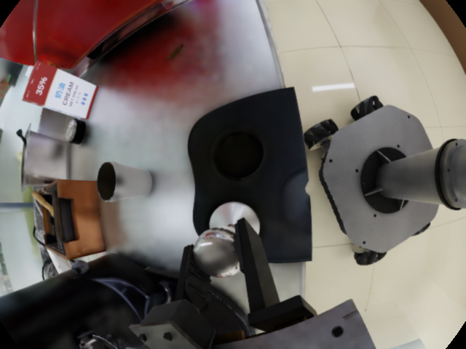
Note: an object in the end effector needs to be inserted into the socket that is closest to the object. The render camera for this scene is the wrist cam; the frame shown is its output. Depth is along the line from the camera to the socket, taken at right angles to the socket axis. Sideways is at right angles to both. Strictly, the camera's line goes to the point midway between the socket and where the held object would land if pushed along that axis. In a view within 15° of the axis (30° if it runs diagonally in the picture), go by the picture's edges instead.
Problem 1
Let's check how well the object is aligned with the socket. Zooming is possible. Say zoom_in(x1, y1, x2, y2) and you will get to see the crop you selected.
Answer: zoom_in(150, 130, 310, 290)
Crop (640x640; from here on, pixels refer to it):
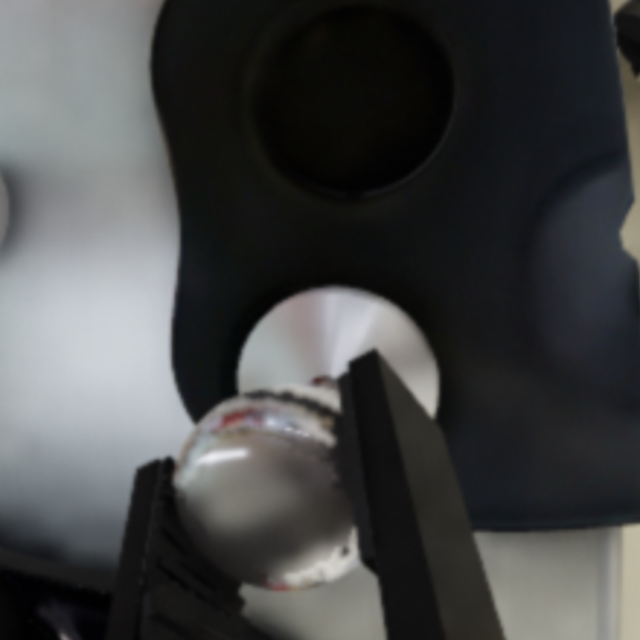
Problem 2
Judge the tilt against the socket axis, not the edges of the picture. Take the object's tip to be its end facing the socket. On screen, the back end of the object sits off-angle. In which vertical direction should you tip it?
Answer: Up
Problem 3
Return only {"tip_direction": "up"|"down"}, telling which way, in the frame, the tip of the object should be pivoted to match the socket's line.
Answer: {"tip_direction": "down"}
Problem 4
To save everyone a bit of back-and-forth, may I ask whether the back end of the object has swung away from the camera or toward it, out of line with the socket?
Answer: Toward
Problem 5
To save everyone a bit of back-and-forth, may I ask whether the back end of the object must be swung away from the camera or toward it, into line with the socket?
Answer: Away
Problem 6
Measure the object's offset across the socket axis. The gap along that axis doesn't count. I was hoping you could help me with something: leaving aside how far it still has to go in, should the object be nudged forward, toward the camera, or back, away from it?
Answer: back
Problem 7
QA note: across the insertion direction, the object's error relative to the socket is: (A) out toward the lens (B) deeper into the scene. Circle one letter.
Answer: A
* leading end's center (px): (338, 383)
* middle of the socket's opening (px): (318, 390)
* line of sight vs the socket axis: 24 deg
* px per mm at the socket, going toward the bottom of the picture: 3.2
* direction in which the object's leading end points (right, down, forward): [0.17, -0.04, 0.98]
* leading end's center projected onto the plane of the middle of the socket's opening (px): (347, 378)
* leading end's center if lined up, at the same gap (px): (308, 396)
